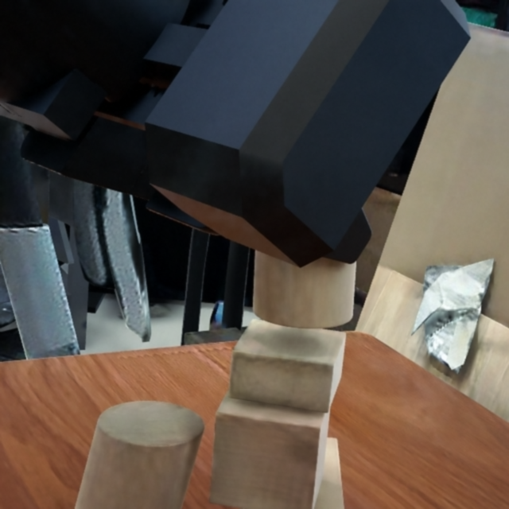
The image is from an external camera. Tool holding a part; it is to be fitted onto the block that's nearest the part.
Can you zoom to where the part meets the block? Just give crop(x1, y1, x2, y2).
crop(180, 230, 420, 470)
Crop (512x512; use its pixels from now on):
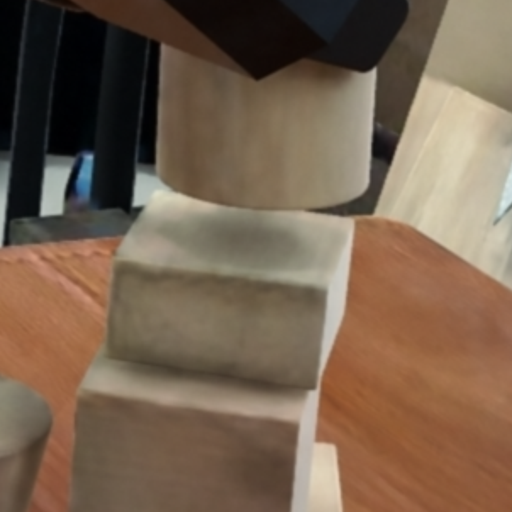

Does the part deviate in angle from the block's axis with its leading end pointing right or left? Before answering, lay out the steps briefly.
Leading end at (261, 178)
10 mm back along its center line: (266, 107)
If it were straight, that would be at (269, 108)
The difference has a component of 2.8 px left
At about 7.42 px/mm, that's 2.8 / 7.42 = 0.4 mm
Its tail end leans asin(0.4 / 10) = 2° that way, so its leading end points right
Answer: Right

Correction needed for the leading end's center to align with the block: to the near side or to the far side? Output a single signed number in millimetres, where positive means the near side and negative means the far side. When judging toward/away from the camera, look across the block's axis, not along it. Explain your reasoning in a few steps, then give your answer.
Leading end at (261, 178), block at (237, 235)
Gap along the axis ≈ 8.2 mm
Pushed straight on, it lands at (255, 235)
Its miss has a component of 1.9 px to the far side
Scale that way ≈ 2.46 px/mm
Offset = 1.9 / 2.46 = 0.8 mm
Answer: 0.8

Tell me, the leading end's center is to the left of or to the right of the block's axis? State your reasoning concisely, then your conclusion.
Leading end at (261, 178), block at (237, 235)
Gap along the axis ≈ 8.2 mm
Pushed straight on, it lands at (255, 235)
Its miss has a component of 18.4 px right
Scale that way ≈ 7.33 px/mm
Offset = 18.4 / 7.33 = 2.5 mm
Answer: Right

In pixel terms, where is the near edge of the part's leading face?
(258, 211)

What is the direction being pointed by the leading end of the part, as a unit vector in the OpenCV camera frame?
[-0.05, 0.97, 0.25]
